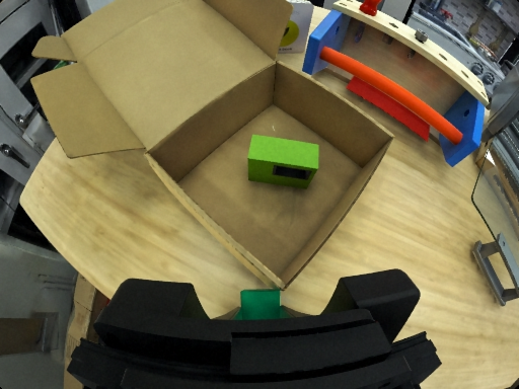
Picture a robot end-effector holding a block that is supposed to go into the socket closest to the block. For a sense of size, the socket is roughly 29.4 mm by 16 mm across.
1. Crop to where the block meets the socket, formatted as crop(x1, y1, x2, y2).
crop(120, 30, 410, 320)
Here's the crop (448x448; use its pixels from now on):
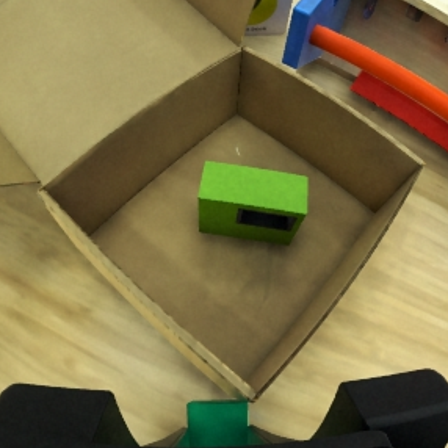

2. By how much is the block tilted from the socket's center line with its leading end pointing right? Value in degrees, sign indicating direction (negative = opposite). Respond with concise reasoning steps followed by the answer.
Leading end at (218, 401)
20 mm back along its center line: (219, 440)
If it were straight, that would be at (212, 440)
The difference has a component of 6.7 px right
At about 2.07 px/mm, that's 6.7 / 2.07 = 3.2 mm
Its back end leans asin(3.2 / 20) = 9° that way, so its leading end points left
Final answer: -9

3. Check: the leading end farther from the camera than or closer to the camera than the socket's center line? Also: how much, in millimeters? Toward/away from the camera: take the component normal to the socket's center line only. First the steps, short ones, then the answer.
Leading end at (218, 401), socket at (265, 220)
Gap along the axis ≈ 104.8 mm
Pushed straight in, it lands at (243, 211)
Its miss has a component of 6.4 px closer to the camera
Scale that way ≈ 0.84 px/mm
Offset = 6.4 / 0.84 = 7.6 mm
Final answer: 7.6 mm closer

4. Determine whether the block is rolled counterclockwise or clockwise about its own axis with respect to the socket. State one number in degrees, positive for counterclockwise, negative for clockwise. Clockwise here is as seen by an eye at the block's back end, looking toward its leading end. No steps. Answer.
+9

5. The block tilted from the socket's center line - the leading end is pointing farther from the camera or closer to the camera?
Closer

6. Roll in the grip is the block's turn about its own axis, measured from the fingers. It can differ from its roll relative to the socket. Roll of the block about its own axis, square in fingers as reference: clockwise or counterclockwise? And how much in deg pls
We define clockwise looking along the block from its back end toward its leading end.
8° counterclockwise

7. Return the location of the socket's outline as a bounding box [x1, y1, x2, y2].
[240, 210, 292, 230]

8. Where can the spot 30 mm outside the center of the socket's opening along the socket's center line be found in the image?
(261, 267)

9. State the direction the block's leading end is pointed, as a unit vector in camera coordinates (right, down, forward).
[-0.03, -0.95, 0.32]

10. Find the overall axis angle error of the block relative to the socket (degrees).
10
